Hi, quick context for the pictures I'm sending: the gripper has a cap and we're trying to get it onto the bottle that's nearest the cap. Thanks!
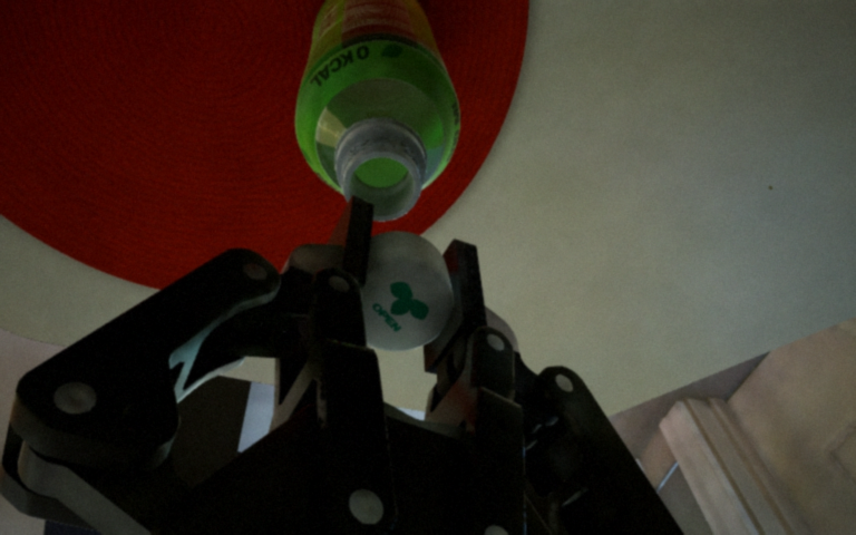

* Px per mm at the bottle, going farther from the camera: 2.8
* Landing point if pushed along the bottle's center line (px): [390, 216]
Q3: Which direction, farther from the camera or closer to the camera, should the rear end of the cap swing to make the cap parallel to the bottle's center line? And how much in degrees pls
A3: Farther, 3.0°
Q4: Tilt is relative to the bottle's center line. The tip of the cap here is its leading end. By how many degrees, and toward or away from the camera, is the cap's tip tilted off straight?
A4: 3.0 degrees, away from the camera.
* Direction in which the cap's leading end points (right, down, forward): [-0.10, -0.48, 0.87]
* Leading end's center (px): [395, 276]
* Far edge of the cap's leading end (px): [398, 319]
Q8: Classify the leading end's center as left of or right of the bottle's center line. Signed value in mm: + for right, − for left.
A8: 2.0
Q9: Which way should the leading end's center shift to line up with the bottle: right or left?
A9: Left
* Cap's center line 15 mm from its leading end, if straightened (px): [397, 306]
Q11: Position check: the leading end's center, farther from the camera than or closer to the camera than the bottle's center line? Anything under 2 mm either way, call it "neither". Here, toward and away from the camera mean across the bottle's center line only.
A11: Farther
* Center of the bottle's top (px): [382, 187]
